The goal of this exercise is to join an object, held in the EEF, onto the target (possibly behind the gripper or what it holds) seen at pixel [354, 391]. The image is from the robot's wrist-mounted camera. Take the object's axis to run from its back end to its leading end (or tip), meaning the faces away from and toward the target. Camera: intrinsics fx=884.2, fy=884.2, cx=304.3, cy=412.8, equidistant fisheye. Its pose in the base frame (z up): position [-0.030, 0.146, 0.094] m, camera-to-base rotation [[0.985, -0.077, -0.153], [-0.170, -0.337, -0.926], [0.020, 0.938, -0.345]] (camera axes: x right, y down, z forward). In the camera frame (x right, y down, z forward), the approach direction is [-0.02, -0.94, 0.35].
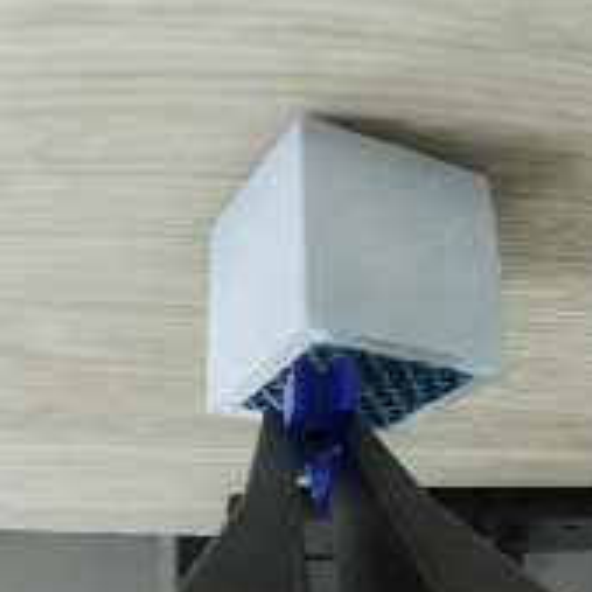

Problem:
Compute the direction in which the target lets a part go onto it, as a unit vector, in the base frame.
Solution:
[0.00, 0.00, -1.00]
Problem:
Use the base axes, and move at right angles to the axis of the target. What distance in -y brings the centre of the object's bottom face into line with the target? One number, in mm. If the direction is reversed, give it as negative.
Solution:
2
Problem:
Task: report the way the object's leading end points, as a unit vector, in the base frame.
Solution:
[0.00, -0.04, -1.00]
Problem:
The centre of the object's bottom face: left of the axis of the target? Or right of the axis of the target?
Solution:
Left
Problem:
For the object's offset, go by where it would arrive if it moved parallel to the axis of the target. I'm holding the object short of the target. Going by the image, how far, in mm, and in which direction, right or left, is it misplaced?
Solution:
8 mm, left
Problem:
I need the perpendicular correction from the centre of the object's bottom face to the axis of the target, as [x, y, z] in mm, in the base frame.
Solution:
[8.0, -1.9, 0.0]
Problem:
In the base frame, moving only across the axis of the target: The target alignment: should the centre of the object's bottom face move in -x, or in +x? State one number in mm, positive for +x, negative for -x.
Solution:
8
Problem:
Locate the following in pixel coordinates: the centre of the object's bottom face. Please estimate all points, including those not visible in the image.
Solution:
(306, 415)
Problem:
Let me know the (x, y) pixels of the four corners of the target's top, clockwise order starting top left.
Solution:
(203, 411), (303, 323), (518, 369), (390, 440)
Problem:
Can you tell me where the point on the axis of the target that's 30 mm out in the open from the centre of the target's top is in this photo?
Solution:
(361, 567)
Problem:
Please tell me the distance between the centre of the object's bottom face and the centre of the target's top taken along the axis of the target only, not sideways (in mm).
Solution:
4
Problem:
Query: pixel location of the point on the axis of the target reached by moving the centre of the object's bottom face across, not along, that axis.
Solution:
(355, 415)
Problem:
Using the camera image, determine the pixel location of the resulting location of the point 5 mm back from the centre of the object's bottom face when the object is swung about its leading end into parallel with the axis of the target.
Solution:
(306, 443)
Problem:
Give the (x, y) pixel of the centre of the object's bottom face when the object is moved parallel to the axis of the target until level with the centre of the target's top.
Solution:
(305, 391)
